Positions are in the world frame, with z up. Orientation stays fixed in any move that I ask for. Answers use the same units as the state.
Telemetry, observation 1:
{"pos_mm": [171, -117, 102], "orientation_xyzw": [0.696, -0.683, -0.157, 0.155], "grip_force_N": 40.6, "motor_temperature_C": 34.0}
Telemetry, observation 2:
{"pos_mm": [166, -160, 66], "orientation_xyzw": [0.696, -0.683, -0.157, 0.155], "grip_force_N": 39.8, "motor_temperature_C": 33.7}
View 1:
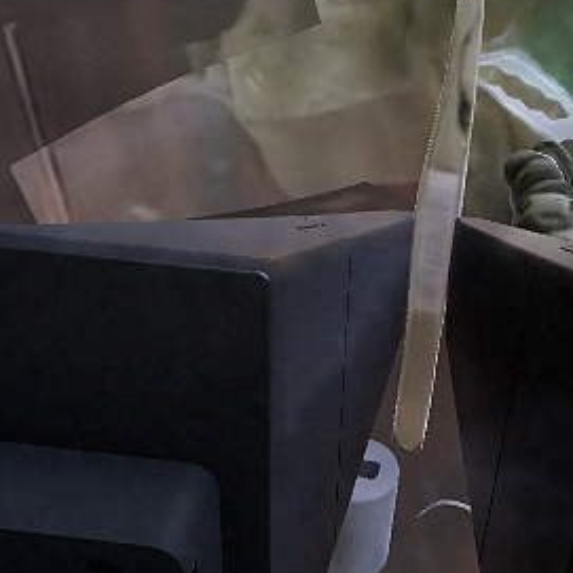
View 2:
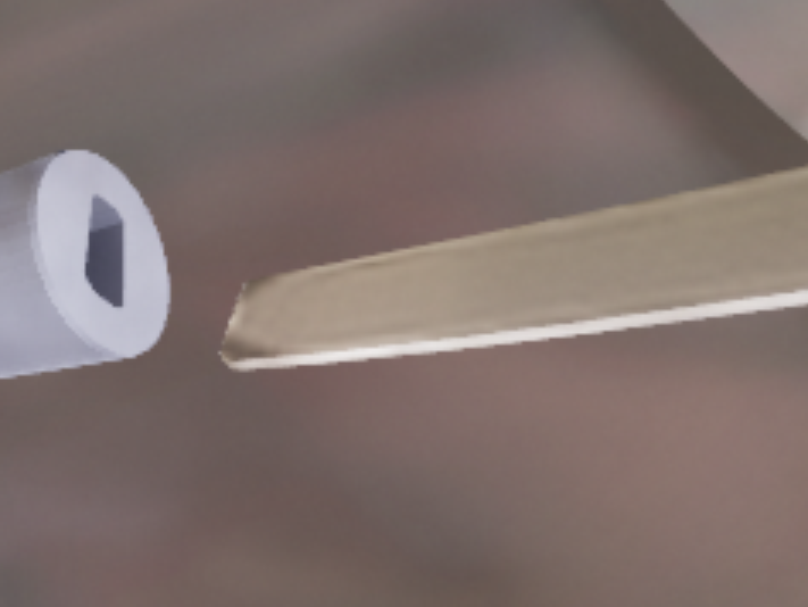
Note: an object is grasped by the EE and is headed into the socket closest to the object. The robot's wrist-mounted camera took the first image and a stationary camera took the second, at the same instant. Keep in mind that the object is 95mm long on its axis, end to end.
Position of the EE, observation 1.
[171, -117, 102]
